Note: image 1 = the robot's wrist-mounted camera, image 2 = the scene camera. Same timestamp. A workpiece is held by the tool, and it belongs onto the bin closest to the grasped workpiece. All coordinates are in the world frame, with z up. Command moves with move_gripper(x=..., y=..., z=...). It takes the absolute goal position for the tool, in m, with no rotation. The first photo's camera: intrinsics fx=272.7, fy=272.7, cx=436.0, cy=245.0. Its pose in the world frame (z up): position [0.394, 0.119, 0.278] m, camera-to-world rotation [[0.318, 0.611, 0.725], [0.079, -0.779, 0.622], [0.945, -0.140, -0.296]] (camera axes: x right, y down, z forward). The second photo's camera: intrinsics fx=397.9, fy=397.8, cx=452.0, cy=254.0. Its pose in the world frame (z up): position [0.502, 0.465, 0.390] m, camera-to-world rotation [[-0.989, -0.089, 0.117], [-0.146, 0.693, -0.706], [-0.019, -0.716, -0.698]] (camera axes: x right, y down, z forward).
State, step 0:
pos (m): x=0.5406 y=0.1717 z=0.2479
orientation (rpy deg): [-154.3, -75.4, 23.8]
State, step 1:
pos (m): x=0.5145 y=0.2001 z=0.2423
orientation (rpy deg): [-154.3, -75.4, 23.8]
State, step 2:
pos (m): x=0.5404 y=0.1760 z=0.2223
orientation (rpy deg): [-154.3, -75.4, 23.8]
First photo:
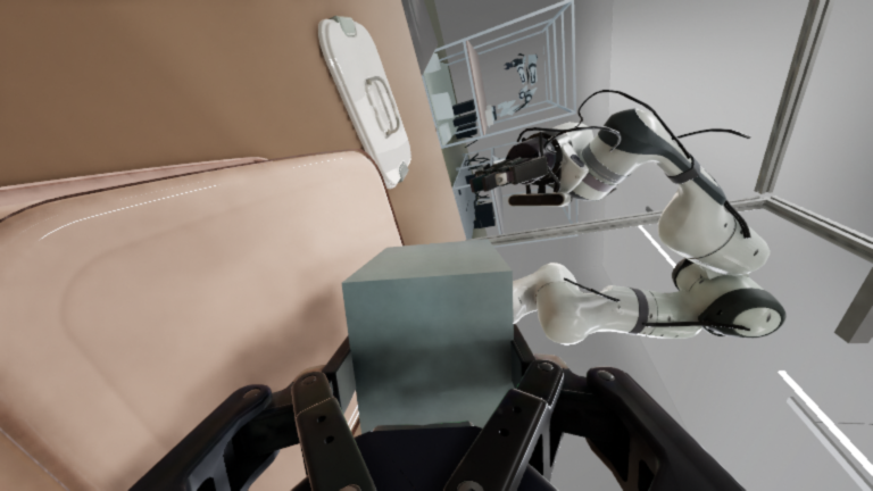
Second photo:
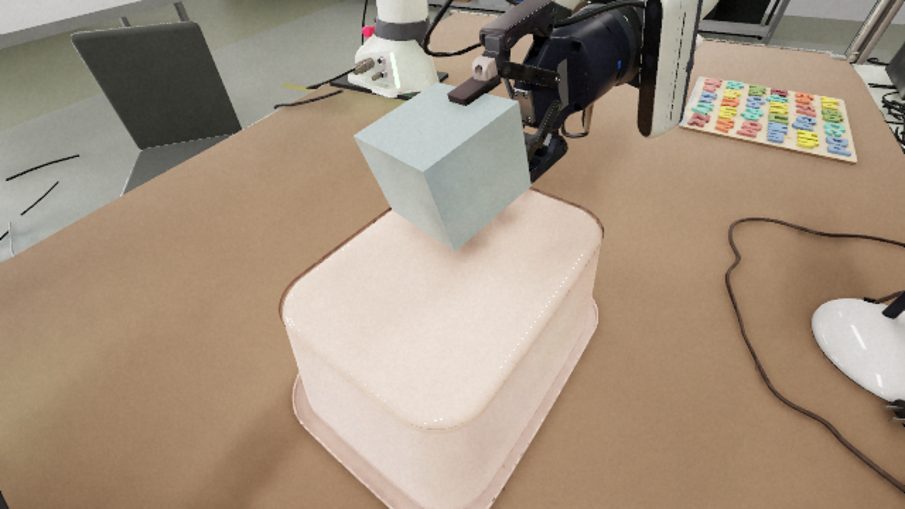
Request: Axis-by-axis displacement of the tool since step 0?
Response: x=-0.0002 y=0.0043 z=-0.0256
